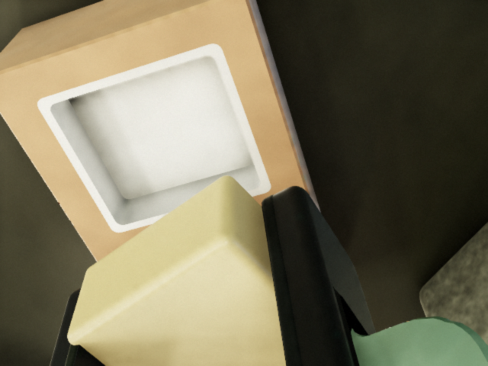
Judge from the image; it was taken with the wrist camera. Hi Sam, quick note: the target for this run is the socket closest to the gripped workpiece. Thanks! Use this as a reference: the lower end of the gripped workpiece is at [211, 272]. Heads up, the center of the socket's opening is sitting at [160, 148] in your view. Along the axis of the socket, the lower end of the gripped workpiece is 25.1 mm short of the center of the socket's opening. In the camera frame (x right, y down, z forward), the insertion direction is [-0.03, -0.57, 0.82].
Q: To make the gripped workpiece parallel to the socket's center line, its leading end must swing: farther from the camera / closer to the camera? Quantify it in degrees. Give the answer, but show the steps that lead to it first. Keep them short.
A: If it were straight, the gripped workpiece would be seen about 44° from end-on
It's seen about 44° from end-on
Its tail end leans 44 - 44 = 0°
=> 0 degrees

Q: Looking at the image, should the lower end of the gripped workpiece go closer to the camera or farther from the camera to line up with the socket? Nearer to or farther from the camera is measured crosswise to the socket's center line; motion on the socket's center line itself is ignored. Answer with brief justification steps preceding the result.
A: Leading end at [211, 272], socket at [160, 148]
Gap along the axis ≈ 25.1 mm
Pushed straight in, it lands at [214, 188]
Its miss has a component of 34.4 px farther from the camera
Scale that way ≈ 4.03 px/mm
Offset = 34.4 / 4.03 = 8.5 mm
=> Closer

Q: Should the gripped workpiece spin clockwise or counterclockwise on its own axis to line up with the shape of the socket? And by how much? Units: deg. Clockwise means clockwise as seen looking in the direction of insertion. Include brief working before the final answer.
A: Across its leading end, its midline runs from [145, 313] to [285, 227]
Matched to the socket, that would run from [127, 294] to [300, 249]
So it's rolled about 21° counterclockwise
=> 21 degrees clockwise

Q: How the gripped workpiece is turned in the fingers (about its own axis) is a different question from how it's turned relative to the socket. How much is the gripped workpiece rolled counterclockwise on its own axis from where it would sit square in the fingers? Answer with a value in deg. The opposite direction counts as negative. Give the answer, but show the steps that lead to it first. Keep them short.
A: Across its leading end, its midline runs from [145, 313] to [285, 227]
Square in the fingers, that would run from [135, 304] to [294, 237]
So it's rolled about 10° counterclockwise
=> 10

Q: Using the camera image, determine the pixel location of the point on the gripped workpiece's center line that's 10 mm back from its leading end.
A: [210, 316]

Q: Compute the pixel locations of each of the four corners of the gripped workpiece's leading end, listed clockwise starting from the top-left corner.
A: [83, 267], [227, 168], [335, 277], [199, 353]

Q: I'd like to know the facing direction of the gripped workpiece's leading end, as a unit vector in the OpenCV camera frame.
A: [-0.03, -0.57, 0.82]
